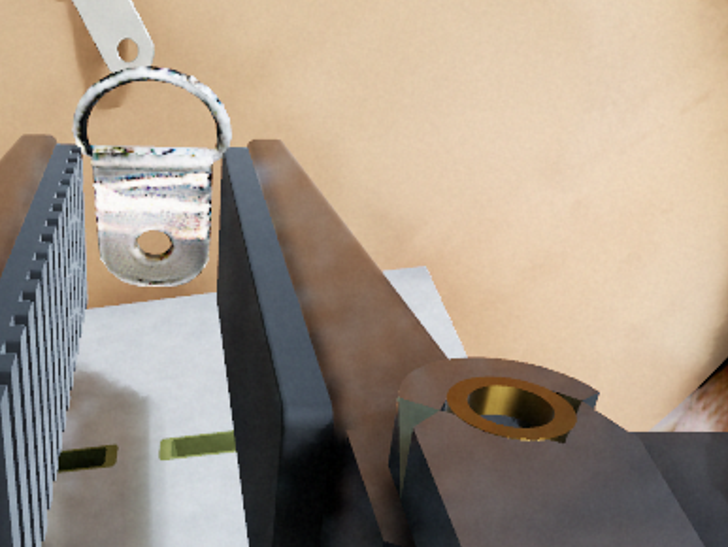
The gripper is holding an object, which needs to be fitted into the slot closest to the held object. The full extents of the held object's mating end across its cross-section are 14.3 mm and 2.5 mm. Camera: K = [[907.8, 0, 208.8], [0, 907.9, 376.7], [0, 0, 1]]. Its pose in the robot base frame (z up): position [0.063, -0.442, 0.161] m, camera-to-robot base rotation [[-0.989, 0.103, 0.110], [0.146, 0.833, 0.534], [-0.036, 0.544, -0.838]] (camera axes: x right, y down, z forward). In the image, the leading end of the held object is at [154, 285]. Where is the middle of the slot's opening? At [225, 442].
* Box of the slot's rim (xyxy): [170, 426, 281, 457]
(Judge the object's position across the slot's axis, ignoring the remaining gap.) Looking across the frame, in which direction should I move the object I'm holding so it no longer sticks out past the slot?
To the right.
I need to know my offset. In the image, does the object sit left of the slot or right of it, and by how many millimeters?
Left of it, 5.7 mm
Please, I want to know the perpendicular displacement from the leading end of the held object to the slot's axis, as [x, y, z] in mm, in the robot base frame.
[-5.7, 0.0, 0.1]
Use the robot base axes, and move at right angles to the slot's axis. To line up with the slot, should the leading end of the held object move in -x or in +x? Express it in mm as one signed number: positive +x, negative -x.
-5.7
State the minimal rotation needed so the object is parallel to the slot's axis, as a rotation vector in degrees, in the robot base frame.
[12, 0, 10]
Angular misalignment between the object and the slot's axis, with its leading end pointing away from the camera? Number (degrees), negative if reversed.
13
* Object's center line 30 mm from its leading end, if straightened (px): [108, 54]
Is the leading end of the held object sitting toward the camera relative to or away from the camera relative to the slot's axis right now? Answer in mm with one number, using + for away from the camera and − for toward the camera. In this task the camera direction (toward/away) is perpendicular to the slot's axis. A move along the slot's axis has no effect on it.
1.0
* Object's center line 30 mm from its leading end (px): [150, 71]
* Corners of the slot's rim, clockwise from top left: [171, 439], [279, 426], [281, 444], [170, 457]
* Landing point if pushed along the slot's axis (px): [187, 445]
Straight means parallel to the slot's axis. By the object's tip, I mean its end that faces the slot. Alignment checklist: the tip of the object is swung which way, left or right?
left
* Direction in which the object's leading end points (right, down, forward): [-0.03, 0.71, 0.70]
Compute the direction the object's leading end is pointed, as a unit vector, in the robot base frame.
[0.18, 0.96, -0.20]
